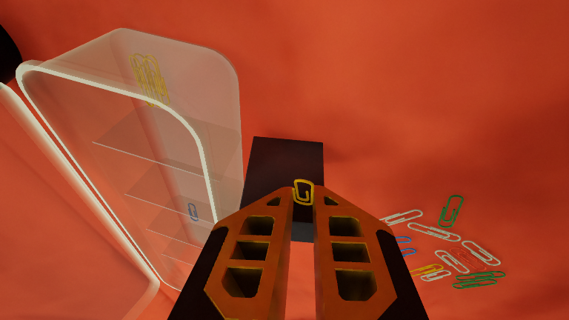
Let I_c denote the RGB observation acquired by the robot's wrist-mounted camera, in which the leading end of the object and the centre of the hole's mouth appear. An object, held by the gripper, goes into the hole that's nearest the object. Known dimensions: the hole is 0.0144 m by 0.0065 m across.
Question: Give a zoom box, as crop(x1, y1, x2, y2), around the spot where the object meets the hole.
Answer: crop(240, 130, 360, 250)
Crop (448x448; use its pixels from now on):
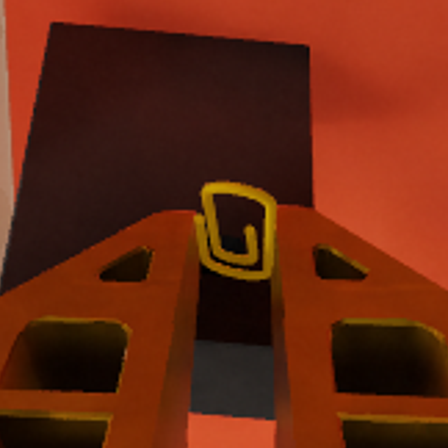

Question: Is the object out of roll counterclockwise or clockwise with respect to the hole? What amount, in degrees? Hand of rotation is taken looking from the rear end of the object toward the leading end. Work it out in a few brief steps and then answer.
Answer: Across its leading end, its midline runs from (212, 269) to (262, 279)
Matched to the hole, that would run from (211, 273) to (262, 275)
So it's rolled about 9° clockwise
=> clockwise, 9°

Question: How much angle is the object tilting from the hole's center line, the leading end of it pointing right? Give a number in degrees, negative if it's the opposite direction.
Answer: 5

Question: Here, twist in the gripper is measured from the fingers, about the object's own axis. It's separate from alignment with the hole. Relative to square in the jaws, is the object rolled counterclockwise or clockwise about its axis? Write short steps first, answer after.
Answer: Across its leading end, its midline runs from (212, 269) to (262, 279)
Square in the fingers, that would run from (211, 273) to (262, 275)
So it's rolled about 10° clockwise
=> clockwise

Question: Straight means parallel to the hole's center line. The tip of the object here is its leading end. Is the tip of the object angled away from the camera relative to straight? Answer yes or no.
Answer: yes

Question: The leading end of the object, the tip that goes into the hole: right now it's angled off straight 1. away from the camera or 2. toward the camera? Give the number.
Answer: 1

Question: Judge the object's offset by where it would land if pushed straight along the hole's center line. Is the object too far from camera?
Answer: No

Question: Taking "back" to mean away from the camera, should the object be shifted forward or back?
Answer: back
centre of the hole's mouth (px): (191, 252)
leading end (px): (237, 274)
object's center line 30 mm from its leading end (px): (230, 201)
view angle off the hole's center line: 34°
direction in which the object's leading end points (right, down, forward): [0.08, 0.39, 0.92]
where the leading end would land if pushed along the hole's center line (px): (232, 297)
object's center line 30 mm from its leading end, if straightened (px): (269, 121)
